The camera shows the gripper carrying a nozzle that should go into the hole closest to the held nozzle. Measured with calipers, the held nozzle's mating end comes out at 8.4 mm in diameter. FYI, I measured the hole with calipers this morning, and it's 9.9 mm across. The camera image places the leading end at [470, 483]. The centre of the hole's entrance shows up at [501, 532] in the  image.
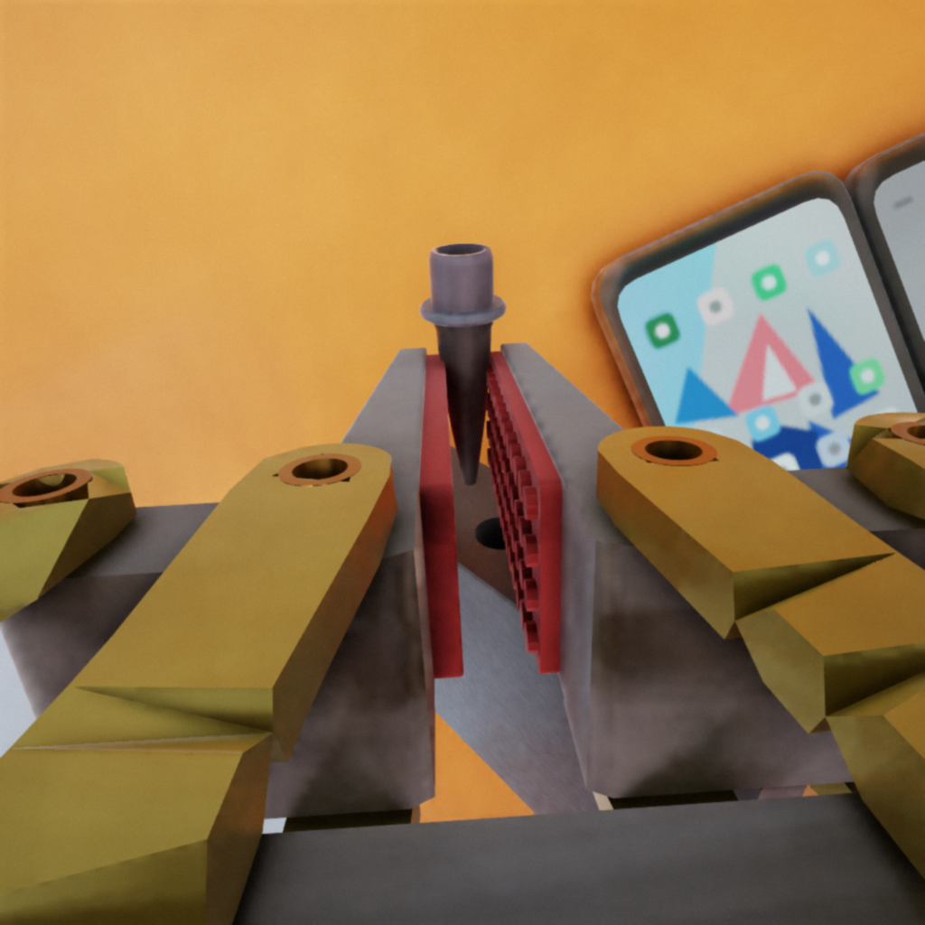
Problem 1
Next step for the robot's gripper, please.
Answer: Move the nozzle 5.7 mm right and 3.6 mm toward the camera. Then push it straight in.
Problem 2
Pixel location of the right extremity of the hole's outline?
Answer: [528, 532]
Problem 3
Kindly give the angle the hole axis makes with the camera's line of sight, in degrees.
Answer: 53.1°
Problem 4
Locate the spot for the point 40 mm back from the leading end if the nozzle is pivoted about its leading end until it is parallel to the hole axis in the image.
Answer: [464, 260]
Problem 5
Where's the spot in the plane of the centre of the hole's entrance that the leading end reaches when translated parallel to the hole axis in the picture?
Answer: [471, 521]
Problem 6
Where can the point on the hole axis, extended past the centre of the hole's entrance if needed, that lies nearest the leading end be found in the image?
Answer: [501, 493]
